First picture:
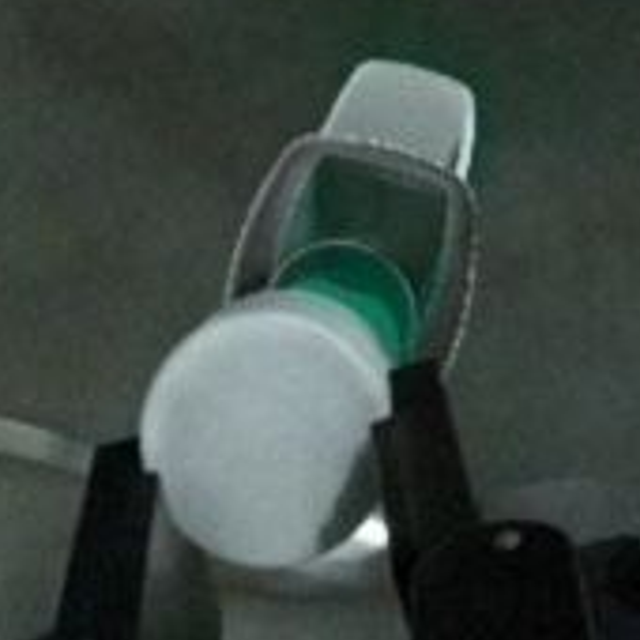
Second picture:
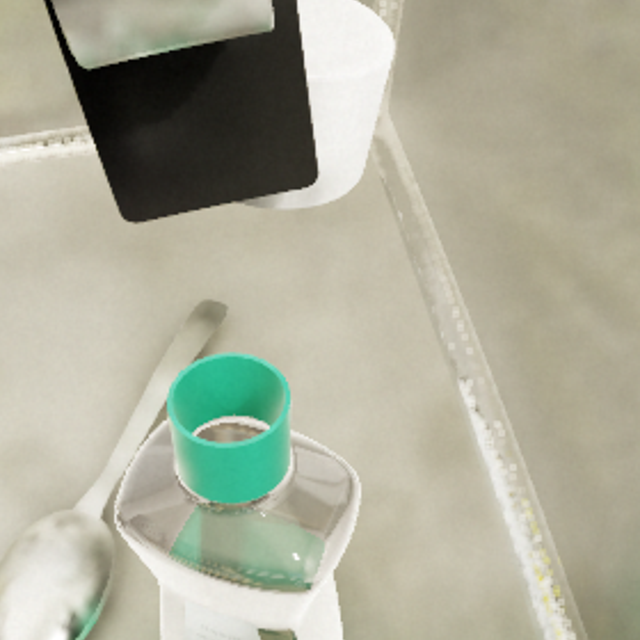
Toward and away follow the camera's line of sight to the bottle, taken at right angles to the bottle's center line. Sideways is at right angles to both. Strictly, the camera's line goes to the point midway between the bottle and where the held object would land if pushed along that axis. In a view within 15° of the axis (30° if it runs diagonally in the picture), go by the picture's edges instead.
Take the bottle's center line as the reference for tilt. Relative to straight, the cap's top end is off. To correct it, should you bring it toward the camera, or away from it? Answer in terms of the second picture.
away
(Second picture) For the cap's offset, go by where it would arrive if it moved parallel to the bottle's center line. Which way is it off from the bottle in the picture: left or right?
Right
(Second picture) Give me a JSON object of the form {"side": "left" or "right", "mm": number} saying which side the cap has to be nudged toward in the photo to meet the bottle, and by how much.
{"side": "left", "mm": 7.0}
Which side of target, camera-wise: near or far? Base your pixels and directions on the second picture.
Near.
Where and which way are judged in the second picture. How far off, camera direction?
2.0 mm too close to the camera.
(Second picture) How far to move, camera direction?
2.0 mm away from the camera.
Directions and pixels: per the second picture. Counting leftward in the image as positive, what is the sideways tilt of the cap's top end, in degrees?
-7°
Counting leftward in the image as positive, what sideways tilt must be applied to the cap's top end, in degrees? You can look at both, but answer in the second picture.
7°
